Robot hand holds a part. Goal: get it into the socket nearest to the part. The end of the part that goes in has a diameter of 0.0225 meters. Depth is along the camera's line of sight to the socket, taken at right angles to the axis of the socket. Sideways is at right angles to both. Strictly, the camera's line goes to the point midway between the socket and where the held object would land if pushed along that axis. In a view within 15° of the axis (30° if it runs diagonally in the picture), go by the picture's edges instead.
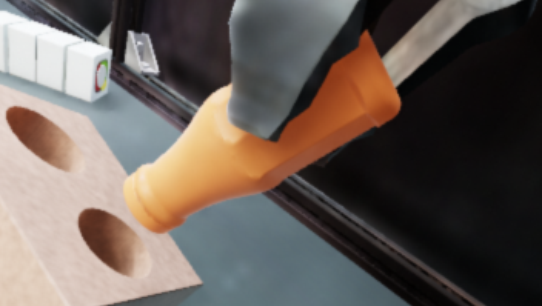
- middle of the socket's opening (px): [117, 242]
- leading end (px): [147, 205]
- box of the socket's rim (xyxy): [78, 208, 151, 278]
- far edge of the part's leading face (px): [160, 194]
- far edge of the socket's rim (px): [131, 228]
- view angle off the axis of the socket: 61°
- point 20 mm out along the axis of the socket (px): [159, 202]
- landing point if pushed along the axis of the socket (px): [112, 239]
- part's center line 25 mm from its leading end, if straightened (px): [205, 150]
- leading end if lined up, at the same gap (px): [152, 209]
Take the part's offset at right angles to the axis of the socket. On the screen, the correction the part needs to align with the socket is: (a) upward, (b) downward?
(b) downward
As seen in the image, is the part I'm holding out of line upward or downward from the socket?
upward
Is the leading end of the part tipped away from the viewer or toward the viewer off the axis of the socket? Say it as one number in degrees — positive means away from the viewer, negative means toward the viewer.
10
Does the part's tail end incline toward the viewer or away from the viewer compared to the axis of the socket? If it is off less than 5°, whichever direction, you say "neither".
toward
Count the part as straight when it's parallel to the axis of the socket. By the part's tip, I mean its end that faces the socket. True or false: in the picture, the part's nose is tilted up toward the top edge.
True
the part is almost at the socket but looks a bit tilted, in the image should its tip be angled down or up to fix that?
its tip should be angled down.
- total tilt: 13°
